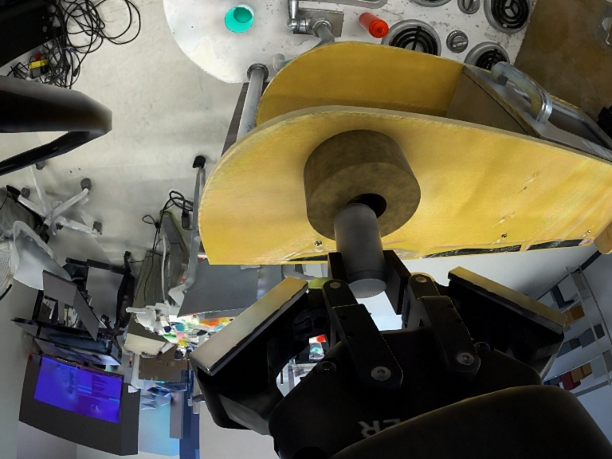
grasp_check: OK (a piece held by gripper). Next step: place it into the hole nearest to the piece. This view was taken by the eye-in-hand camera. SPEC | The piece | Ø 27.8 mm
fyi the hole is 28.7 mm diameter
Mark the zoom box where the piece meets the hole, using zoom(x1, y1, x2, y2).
zoom(300, 170, 450, 320)
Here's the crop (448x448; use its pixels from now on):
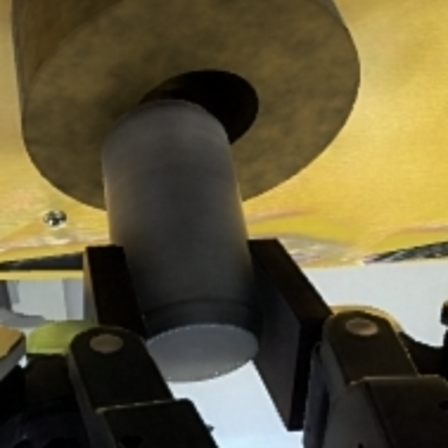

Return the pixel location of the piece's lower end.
(162, 136)

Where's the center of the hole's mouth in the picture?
(195, 116)

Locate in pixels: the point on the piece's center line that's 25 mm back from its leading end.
(177, 228)

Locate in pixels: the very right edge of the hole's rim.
(258, 100)

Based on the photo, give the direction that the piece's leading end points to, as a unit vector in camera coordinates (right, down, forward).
[-0.02, -0.77, 0.64]

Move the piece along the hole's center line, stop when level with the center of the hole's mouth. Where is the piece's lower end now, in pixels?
(160, 129)
